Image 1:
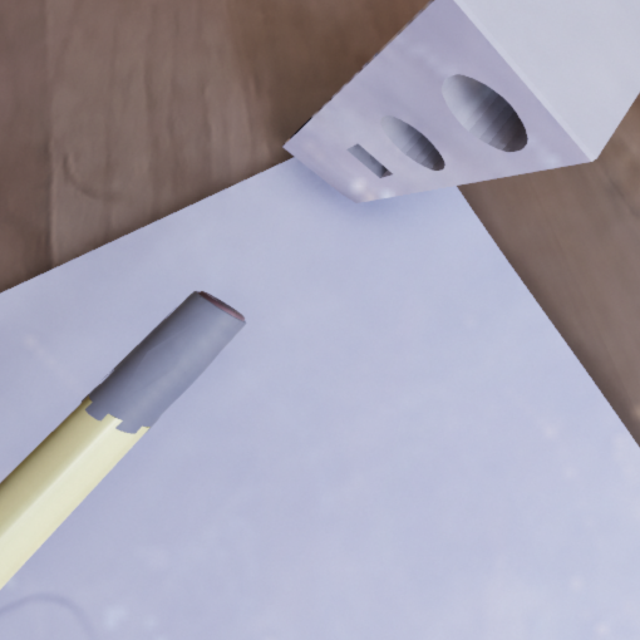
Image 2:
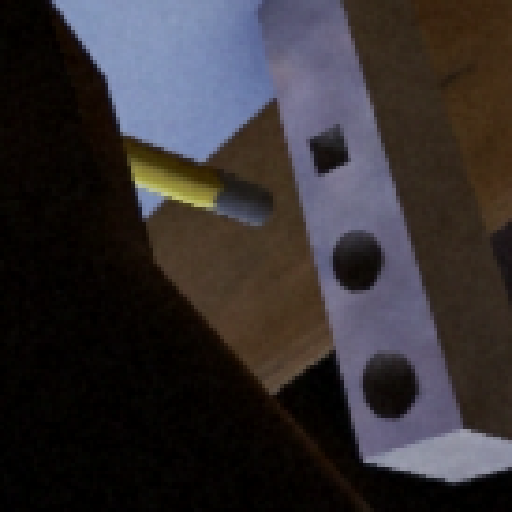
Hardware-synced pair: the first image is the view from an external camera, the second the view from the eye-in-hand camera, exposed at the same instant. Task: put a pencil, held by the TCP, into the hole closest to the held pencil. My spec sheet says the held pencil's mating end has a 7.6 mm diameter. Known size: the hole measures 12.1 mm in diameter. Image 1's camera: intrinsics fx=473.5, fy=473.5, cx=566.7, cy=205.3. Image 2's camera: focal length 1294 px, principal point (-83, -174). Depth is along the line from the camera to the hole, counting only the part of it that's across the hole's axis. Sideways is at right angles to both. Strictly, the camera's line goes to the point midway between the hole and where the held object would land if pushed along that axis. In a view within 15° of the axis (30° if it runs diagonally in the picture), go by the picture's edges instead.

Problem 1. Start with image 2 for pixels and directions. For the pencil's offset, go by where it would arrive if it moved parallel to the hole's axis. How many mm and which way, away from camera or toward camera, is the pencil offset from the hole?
2.3 mm toward the camera.
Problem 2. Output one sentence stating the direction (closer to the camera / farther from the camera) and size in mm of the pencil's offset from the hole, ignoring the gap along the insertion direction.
The pencil is 2.3 mm closer to the camera.
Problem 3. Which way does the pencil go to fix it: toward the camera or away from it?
Away from the camera, 2.3 mm.
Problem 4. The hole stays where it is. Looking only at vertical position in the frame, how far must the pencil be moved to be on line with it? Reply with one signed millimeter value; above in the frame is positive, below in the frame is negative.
-3.6 mm
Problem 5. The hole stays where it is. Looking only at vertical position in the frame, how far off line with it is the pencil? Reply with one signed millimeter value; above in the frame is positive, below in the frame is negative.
+3.6 mm
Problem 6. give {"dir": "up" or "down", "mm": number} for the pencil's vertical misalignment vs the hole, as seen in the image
{"dir": "up", "mm": 3.6}
